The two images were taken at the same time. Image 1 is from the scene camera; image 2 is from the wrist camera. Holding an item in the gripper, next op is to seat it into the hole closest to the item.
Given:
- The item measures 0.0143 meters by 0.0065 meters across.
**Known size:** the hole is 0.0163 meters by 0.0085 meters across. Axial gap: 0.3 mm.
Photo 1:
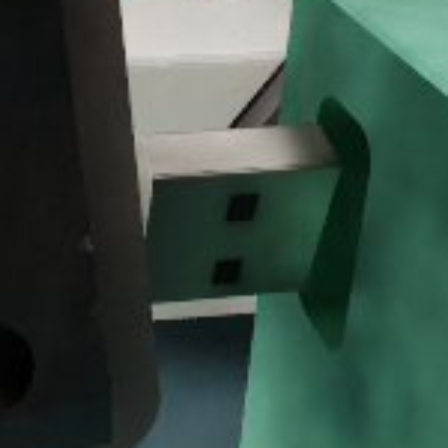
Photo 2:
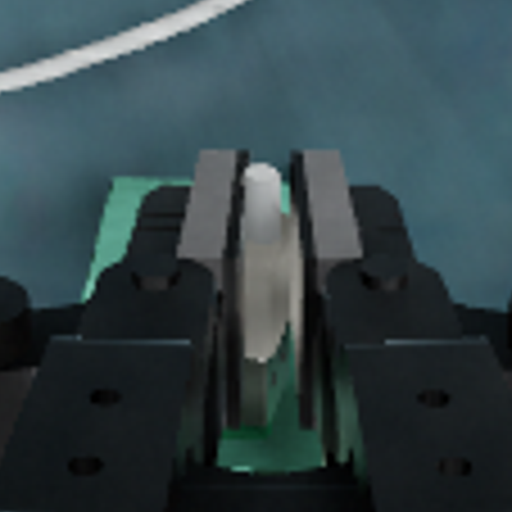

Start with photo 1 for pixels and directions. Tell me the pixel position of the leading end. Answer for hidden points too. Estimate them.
x=309, y=209
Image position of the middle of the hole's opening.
x=330, y=225
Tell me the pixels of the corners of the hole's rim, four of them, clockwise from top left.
x=321, y=84, x=375, y=139, x=338, y=366, x=293, y=294
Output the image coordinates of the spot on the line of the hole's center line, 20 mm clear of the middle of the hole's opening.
x=24, y=243
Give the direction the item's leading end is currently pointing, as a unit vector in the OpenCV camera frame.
[0.99, -0.07, 0.14]
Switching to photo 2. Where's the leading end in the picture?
x=263, y=398
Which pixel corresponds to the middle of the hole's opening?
x=242, y=401
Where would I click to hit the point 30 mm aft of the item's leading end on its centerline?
x=261, y=218
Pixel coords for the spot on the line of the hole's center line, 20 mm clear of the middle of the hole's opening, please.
x=243, y=286
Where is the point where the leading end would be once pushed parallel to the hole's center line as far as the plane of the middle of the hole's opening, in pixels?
x=263, y=399
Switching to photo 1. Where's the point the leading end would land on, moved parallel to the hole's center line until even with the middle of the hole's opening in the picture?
x=313, y=209
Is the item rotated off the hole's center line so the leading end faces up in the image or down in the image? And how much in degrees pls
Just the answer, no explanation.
Up, 1°
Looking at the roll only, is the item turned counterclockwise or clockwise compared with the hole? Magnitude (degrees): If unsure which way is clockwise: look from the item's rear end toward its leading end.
Clockwise, 15°
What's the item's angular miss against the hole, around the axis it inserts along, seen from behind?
15 degrees clockwise
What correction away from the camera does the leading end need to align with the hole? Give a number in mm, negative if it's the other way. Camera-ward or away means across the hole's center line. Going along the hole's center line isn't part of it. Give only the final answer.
-2.6
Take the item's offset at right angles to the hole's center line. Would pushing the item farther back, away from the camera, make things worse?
Yes
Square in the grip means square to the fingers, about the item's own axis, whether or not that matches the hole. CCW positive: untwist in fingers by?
+16°
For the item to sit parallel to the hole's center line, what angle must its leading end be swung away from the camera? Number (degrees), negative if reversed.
-1
